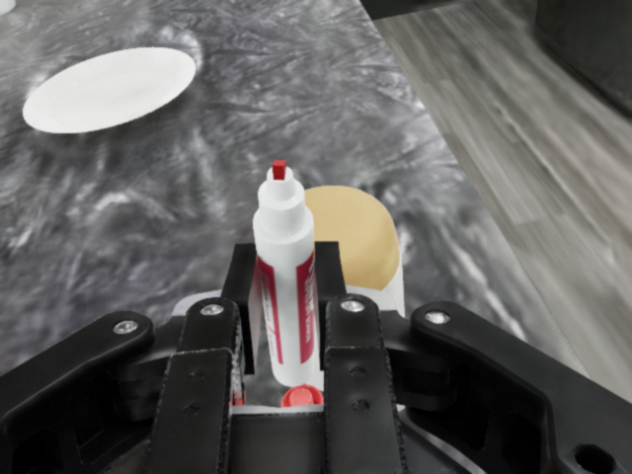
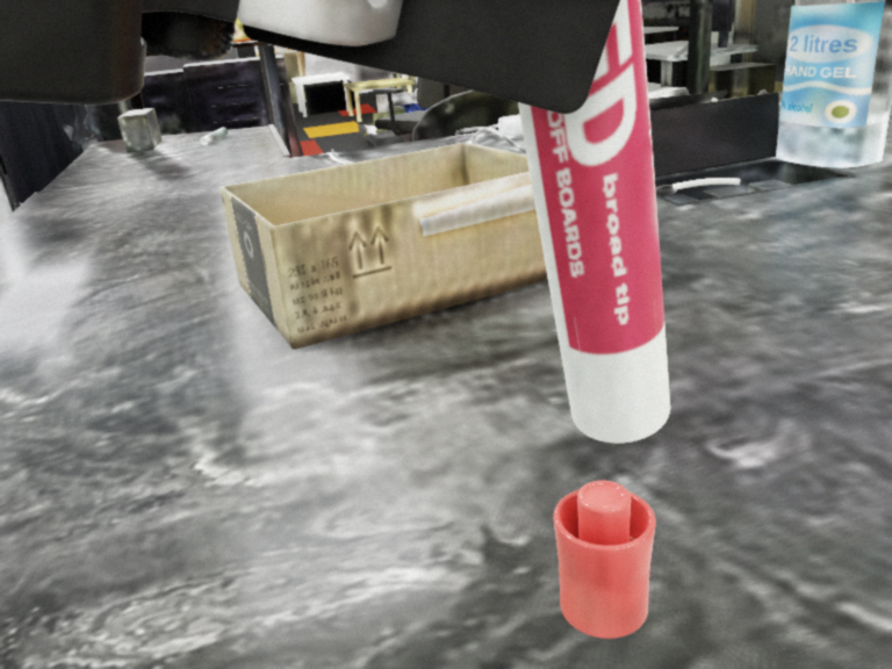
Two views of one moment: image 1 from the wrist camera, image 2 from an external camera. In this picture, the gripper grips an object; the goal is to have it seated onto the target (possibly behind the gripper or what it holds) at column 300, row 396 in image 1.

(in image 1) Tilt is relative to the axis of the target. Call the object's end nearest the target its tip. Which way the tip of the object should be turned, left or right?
It should be turned to the right.
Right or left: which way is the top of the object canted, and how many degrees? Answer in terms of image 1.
Right, 5 degrees
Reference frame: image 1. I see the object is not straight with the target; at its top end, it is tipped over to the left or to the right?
It is tipped to the right.
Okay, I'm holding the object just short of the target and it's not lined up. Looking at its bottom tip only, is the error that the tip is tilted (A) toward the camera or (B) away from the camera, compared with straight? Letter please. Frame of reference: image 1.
B
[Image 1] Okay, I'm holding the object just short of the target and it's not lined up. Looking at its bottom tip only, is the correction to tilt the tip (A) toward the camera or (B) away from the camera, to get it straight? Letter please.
A
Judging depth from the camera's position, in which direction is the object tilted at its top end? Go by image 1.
Toward the camera's position
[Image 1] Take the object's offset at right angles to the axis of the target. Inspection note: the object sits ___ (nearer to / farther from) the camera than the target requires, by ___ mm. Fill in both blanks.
Farther from, 3.0 mm
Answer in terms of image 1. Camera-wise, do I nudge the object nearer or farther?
nearer
